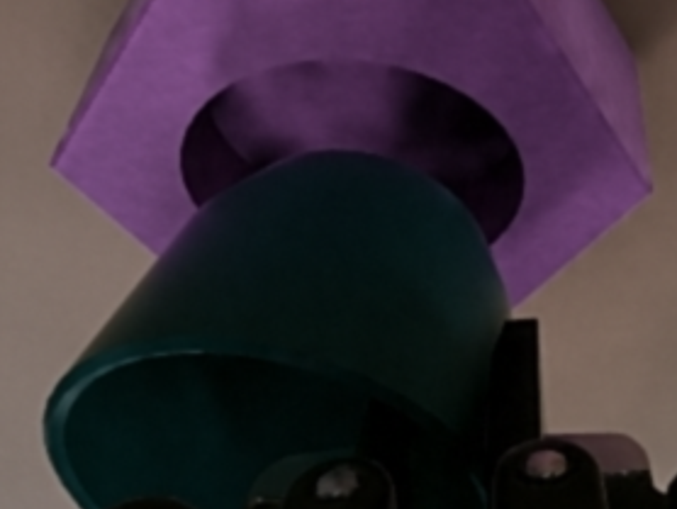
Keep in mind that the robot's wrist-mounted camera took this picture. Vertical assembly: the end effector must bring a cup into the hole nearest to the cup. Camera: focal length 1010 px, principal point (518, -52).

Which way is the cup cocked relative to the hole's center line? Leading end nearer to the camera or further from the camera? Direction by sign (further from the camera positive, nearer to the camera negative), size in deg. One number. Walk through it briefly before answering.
If it were straight, the cup would be seen about 55° from end-on
It's seen about 51° from end-on
Its back end leans 55 - 51 = 4° nearer to the camera, so its leading end points further from the camera
Final answer: 4
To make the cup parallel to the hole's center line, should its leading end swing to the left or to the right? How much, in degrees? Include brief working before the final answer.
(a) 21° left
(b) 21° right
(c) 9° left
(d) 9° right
Leading end at (362, 245)
30 mm back along its center line: (306, 402)
If it were straight, that would be at (338, 416)
The difference has a component of 33.4 px to the left
At about 6.83 px/mm, that's 33.4 / 6.83 = 4.9 mm
Its back end leans asin(4.9 / 30) = 9° that way, so its leading end points to the right
Final answer: c
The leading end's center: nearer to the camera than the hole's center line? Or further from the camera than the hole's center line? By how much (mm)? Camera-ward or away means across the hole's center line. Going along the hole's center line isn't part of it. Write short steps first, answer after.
Leading end at (362, 245), hole at (354, 182)
Gap along the axis ≈ 5.8 mm
Pushed straight in, it lands at (366, 217)
Its miss has a component of 34.2 px further from the camera
Scale that way ≈ 3.62 px/mm
Offset = 34.2 / 3.62 = 9.4 mm
Final answer: further, 9.4 mm
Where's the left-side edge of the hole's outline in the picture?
(179, 160)
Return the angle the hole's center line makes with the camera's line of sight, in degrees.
52°
